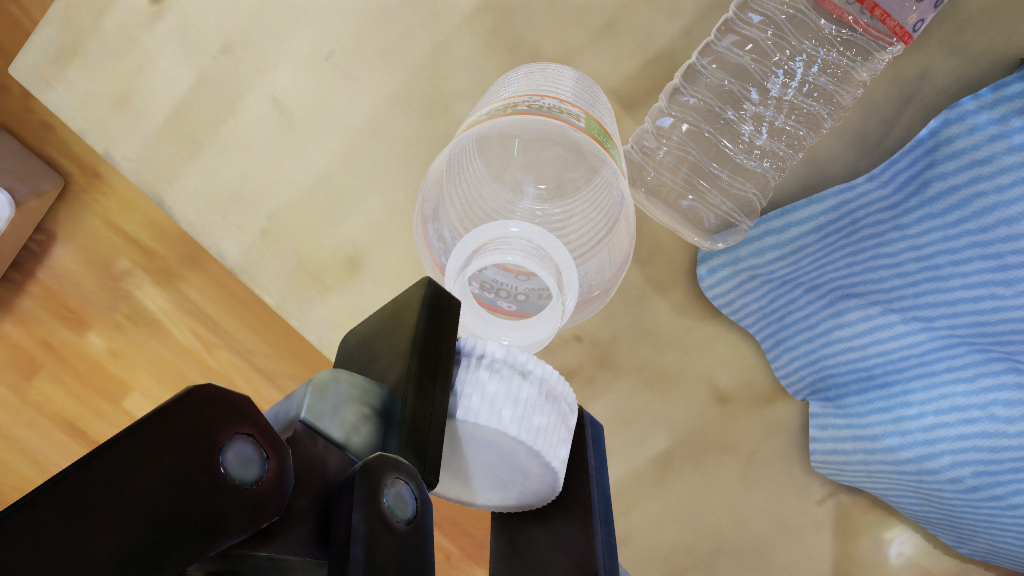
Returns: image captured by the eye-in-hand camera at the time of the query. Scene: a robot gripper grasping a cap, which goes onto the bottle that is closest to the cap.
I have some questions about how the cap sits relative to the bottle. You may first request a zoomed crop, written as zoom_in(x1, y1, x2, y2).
zoom_in(340, 110, 730, 500)
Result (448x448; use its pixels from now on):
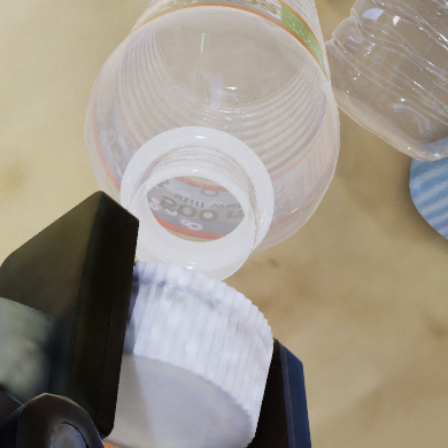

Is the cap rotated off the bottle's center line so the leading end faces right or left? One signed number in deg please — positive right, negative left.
2

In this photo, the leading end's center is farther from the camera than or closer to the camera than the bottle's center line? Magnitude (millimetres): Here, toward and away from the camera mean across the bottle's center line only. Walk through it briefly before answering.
Leading end at (172,324), bottle at (190,229)
Gap along the axis ≈ 39.8 mm
Pushed straight on, it lands at (198,214)
Its miss has a component of 16.2 px closer to the camera
Scale that way ≈ 4.75 px/mm
Offset = 16.2 / 4.75 = 3.4 mm
Answer: Closer, 3.4 mm

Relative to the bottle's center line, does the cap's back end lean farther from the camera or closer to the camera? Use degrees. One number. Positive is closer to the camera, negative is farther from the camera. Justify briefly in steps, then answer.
If it were straight, the cap would be seen about 32° from end-on
It's seen about 58° from end-on
Its back end leans 58 - 32 = 26° farther from the camera, so its leading end points closer to the camera
Answer: -26

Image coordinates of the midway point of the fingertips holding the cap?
(159,308)

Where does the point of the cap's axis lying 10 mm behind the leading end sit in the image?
(155,383)

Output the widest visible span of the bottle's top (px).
130 px

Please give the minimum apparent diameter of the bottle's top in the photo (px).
116 px

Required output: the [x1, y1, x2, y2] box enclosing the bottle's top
[125, 168, 254, 286]

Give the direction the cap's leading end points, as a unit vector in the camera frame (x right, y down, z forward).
[0.21, -0.73, 0.65]

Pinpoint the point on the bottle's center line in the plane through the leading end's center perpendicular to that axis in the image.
(162,341)
